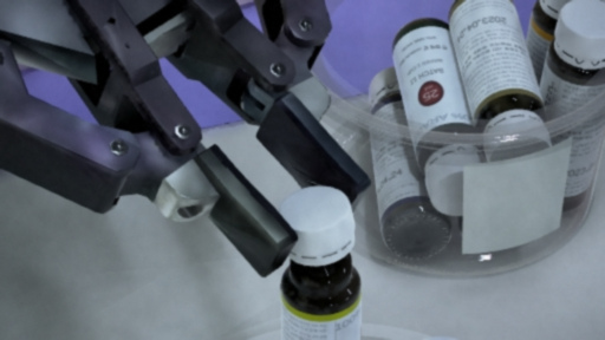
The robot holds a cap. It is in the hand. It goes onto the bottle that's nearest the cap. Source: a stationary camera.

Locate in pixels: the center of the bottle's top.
(320, 260)
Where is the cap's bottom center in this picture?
(320, 243)
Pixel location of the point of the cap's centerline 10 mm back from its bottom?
(315, 217)
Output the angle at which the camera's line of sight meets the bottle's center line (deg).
46°
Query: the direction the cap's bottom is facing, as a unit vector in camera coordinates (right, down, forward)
[0.14, 0.78, 0.60]
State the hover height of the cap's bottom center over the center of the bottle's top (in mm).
7 mm
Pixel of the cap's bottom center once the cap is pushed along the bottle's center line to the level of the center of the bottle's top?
(320, 259)
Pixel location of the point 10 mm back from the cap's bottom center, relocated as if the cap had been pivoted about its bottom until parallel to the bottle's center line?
(319, 218)
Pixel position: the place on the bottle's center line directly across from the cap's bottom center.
(320, 243)
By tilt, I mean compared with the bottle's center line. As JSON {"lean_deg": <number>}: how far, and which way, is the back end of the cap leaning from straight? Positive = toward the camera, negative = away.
{"lean_deg": -4}
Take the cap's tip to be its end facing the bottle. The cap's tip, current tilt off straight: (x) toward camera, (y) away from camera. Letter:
x
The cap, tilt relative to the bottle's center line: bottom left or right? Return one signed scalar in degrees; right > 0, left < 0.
8
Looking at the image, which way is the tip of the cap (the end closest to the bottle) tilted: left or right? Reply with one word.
right
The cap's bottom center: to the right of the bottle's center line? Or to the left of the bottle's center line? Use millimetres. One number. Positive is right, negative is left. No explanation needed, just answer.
0
